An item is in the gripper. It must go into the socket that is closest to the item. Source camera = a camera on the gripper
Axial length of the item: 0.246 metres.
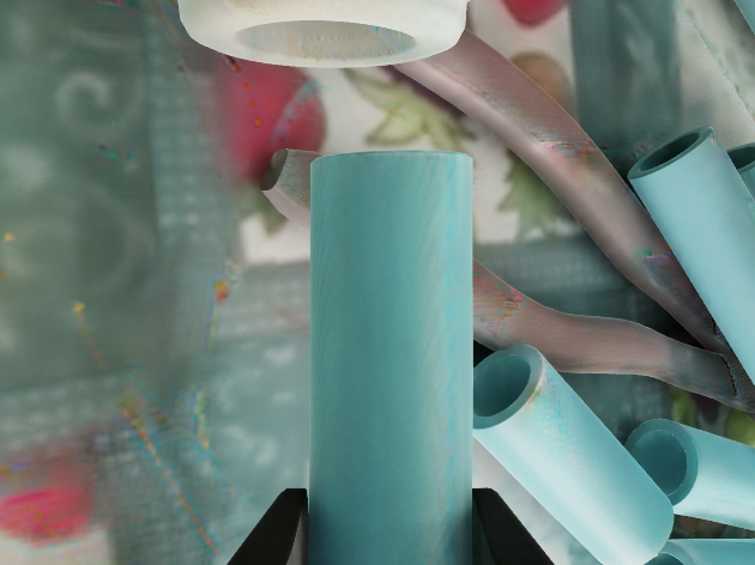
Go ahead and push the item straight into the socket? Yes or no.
No. Tilt the item's rear end 3° away from the camera, pivoting on its leading end. Shift the item 0.84 cm left and 0.15 cm toward the camera. Then guide it straight in.
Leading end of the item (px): (391,155)
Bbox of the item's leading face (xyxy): [311, 141, 472, 166]
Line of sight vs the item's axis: 81°
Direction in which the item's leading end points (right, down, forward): [0.00, -1.00, 0.00]
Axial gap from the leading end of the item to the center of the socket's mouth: 1.39 cm
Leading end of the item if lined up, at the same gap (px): (326,154)
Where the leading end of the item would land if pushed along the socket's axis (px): (391,46)
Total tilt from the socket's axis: 3°
